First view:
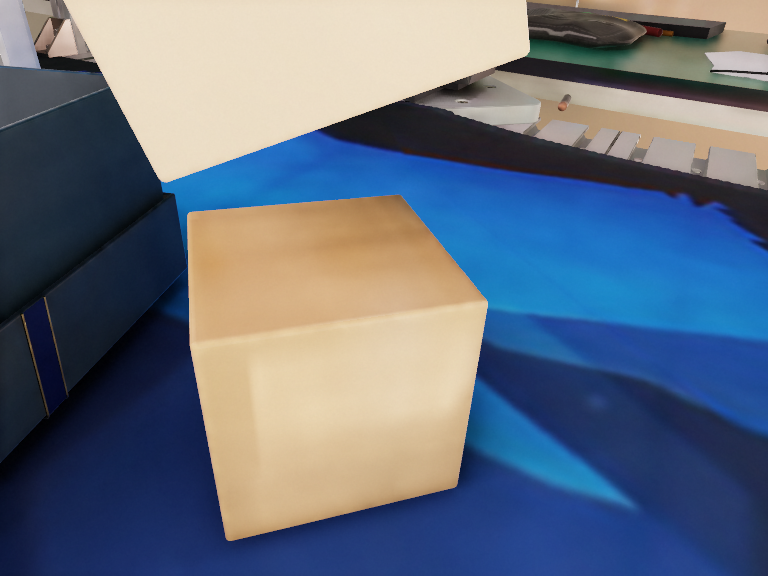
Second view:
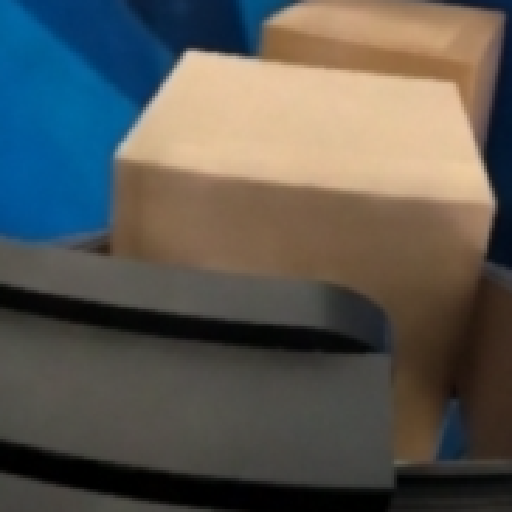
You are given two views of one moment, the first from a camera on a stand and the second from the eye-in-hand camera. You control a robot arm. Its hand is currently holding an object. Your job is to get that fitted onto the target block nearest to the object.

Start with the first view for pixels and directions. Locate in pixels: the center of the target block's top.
[320, 250]
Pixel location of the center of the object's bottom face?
[315, 75]
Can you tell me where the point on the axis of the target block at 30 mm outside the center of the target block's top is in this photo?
[317, 123]
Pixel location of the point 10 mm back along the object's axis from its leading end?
[298, 20]
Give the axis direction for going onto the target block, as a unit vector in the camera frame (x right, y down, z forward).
[-0.04, 0.84, 0.54]
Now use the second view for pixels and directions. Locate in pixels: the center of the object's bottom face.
[306, 188]
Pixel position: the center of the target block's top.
[352, 142]
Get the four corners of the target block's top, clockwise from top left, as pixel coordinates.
[260, 20], [478, 60], [444, 258], [242, 209]
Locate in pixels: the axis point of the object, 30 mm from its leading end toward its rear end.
[296, 253]
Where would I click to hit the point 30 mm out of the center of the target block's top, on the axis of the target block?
[315, 184]
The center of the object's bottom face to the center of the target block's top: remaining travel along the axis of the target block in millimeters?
40.2 mm
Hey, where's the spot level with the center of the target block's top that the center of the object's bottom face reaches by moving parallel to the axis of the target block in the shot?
[357, 131]
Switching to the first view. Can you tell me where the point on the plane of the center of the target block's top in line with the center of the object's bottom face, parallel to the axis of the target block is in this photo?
[320, 258]
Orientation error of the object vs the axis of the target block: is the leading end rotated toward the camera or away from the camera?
Away
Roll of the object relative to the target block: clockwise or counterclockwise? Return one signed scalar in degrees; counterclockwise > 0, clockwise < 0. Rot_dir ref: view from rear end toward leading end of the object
0
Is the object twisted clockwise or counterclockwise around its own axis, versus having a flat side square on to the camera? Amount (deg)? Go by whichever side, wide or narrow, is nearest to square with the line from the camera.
Counterclockwise, 7°
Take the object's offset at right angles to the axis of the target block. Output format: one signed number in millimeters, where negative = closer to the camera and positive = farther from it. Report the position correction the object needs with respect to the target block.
3.6
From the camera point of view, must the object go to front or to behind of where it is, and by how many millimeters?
To behind, 3.6 mm
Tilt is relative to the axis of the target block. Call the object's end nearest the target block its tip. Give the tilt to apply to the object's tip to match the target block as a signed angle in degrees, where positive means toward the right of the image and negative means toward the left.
-16°
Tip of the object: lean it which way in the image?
Left
